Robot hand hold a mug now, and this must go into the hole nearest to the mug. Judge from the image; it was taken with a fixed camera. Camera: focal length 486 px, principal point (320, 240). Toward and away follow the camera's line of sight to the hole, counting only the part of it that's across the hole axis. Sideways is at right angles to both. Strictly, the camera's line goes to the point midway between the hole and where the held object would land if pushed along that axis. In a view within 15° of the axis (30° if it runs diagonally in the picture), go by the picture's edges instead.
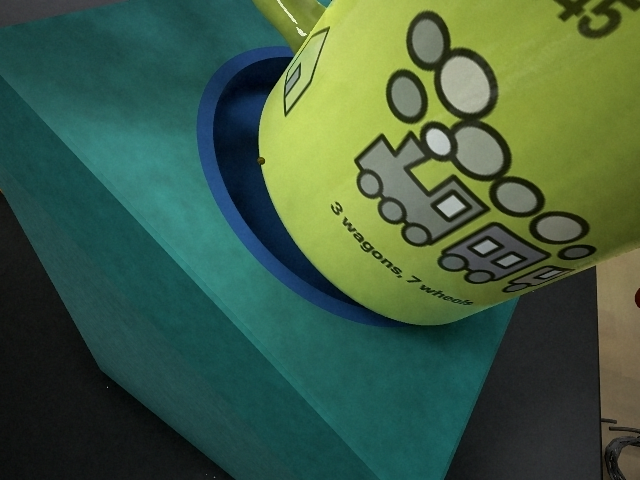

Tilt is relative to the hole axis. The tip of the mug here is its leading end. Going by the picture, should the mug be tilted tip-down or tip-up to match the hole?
tip-down
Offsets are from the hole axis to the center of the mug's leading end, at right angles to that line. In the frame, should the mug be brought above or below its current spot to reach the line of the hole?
Above
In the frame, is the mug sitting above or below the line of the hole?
Below
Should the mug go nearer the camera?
Yes
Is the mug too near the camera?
No
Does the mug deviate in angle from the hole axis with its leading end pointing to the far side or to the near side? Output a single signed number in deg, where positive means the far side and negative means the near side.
1.1
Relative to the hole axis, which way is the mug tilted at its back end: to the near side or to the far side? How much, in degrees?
near side, 1.1°
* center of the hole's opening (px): (354, 171)
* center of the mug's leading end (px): (388, 186)
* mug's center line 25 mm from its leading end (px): (450, 136)
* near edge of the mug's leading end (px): (308, 265)
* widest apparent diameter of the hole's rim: 301 px
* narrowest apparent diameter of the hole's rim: 193 px
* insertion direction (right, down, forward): [-0.51, 0.45, 0.73]
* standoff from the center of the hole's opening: 5 mm
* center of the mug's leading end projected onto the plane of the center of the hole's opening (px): (378, 195)
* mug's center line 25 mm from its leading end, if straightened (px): (449, 133)
